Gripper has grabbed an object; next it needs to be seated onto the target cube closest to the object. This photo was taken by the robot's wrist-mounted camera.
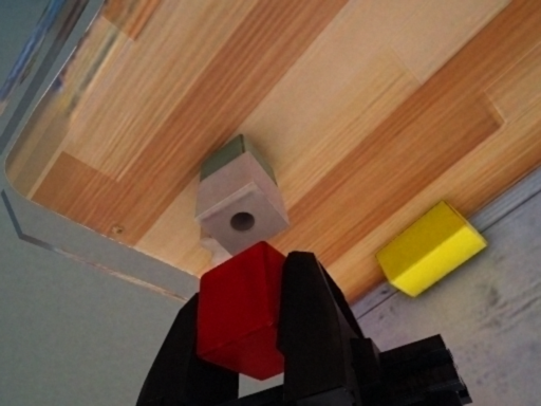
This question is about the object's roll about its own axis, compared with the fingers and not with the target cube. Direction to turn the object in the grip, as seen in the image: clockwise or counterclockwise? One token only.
clockwise
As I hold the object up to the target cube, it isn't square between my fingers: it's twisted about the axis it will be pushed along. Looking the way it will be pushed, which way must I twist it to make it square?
Clockwise
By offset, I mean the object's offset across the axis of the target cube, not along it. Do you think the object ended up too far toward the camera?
No
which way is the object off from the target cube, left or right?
right
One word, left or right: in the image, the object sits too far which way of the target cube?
right
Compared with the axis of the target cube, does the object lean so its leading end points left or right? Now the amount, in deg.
Right, 3 degrees
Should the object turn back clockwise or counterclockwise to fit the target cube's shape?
clockwise
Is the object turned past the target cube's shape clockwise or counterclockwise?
counterclockwise
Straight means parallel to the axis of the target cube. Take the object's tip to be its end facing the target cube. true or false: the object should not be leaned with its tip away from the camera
false
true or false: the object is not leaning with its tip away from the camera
true
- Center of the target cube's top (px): [243, 223]
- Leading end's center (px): [258, 275]
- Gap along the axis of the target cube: 0.0292 m
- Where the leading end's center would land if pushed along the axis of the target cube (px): [251, 224]
